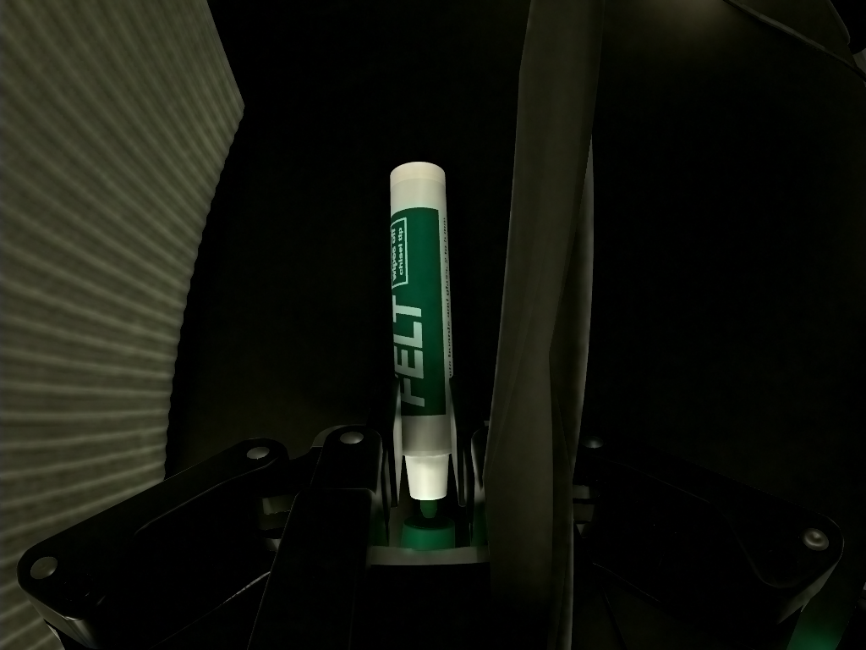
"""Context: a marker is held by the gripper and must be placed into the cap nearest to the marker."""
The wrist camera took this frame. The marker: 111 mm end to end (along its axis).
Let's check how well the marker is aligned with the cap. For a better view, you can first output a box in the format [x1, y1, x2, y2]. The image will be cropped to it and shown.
[340, 390, 510, 560]
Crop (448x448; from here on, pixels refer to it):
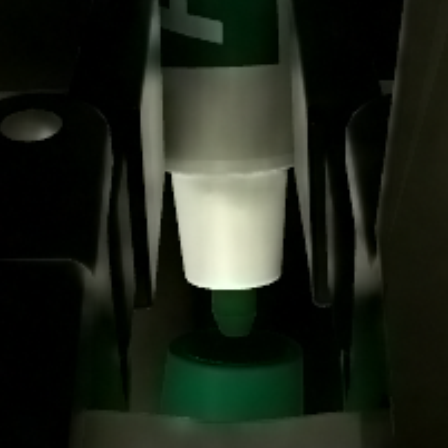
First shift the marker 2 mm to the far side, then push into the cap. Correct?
Not yet. Swing the marker's tail end 5° right, pivoting on its leading end. Then make that move, and slide it straight in.
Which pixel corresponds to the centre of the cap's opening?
(236, 345)
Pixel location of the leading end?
(235, 334)
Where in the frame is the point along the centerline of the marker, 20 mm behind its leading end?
(229, 170)
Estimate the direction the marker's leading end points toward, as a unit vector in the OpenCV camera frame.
[0.04, 0.99, -0.15]
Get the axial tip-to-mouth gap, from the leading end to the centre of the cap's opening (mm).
2 mm
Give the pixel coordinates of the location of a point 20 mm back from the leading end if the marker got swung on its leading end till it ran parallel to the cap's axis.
(242, 169)
